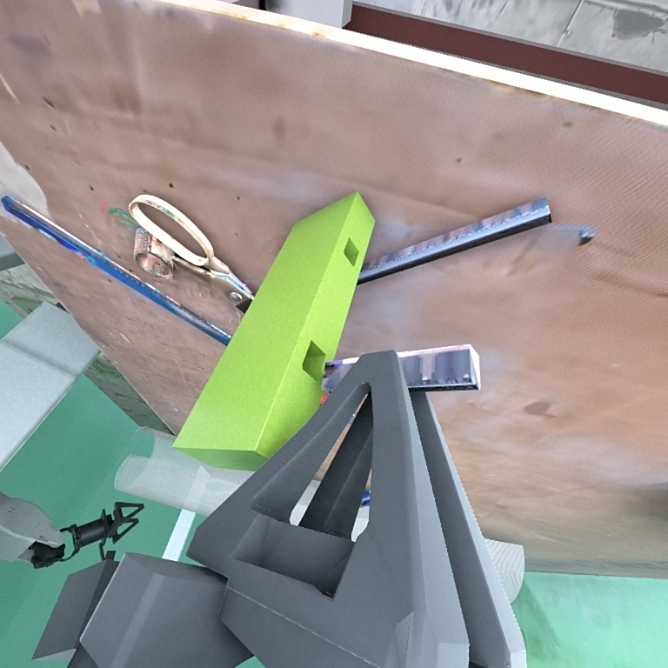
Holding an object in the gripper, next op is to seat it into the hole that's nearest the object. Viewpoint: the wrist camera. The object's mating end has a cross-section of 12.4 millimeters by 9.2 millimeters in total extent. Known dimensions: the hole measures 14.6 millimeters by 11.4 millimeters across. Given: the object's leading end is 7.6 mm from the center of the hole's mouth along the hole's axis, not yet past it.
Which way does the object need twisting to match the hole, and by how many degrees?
Clockwise, 12°

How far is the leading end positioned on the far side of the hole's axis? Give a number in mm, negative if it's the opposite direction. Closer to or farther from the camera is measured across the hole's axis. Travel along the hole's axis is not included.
-0.7

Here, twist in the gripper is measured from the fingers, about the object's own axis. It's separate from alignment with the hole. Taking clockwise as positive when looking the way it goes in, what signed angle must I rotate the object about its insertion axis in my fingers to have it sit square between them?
10°

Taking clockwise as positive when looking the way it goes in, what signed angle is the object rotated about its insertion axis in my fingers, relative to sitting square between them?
-10°

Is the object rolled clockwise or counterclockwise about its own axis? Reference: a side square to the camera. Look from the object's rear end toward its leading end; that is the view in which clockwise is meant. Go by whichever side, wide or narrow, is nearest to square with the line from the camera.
clockwise

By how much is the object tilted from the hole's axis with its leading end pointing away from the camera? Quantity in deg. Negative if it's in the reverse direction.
1

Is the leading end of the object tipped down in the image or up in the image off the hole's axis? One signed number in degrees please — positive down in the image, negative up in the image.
-1
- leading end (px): (330, 379)
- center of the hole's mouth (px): (314, 360)
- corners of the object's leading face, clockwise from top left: (325, 361), (338, 369), (334, 396), (320, 389)
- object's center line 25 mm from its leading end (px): (383, 373)
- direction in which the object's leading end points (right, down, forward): [-0.78, 0.17, 0.60]
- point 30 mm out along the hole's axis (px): (374, 350)
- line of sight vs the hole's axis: 50 degrees
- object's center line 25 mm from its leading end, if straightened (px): (383, 372)
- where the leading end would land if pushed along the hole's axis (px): (316, 381)
